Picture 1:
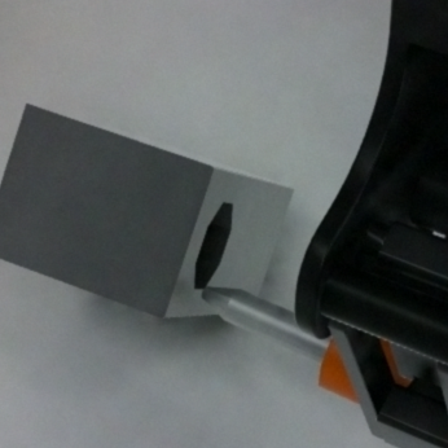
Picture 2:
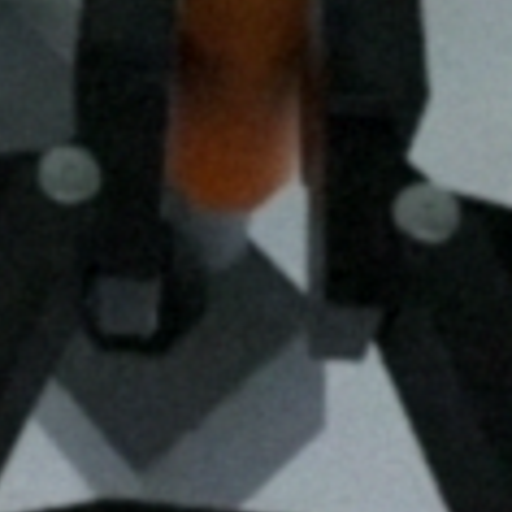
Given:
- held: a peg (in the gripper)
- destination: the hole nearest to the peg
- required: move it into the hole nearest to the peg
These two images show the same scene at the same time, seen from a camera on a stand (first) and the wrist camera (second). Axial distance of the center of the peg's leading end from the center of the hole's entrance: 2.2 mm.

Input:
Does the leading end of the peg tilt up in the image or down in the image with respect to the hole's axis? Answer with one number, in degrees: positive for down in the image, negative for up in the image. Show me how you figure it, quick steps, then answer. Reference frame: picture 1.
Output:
Leading end at (203, 291)
30 mm back along its center line: (356, 359)
If it were straight, that would be at (362, 349)
The difference has a component of 11.6 px down in the image
At about 5.86 px/mm, that's 11.6 / 5.86 = 2.0 mm
Its rear end leans asin(2.0 / 30) = 4° that way, so its leading end points up in the image
Answer: -4
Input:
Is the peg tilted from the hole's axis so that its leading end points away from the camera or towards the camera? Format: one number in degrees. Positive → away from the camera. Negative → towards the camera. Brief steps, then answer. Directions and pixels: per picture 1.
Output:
Leading end at (203, 291)
30 mm back along its center line: (356, 359)
If it were straight, that would be at (362, 349)
The difference has a component of 1.6 px towards the camera
At about 0.91 px/mm, that's 1.6 / 0.91 = 1.8 mm
Its rear end leans asin(1.8 / 30) = 3° that way, so its leading end points away from the camera
Answer: 3
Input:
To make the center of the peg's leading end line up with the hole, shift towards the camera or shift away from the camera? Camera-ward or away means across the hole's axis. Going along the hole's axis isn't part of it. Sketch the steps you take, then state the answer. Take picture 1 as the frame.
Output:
Picture 1: leading end at (203, 291), hole at (213, 246)
Picture 2: leading end at (215, 262), hole at (134, 282)
Let g be the gap along the axis, d the offset away from picture 1's camera, and s the offset downward in picture 1
s ≈ 8.2 mm
In picture 1 it looks 0.9 mm out along the axis: 0.97 g + 0.25 d = 0.9
In picture 2 it looks 0.5 mm out along the axis: 0.42 g + 0.82 d + 0.4 s = 0.5
Solving: g = 2.1 mm, d = -4.5 mm
Answer: away
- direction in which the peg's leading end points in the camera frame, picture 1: [-0.86, -0.39, 0.32]
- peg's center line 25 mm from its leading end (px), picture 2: (226, 155)
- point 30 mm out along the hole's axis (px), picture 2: (108, 153)
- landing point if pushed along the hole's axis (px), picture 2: (216, 271)
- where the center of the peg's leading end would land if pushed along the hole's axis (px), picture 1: (192, 287)
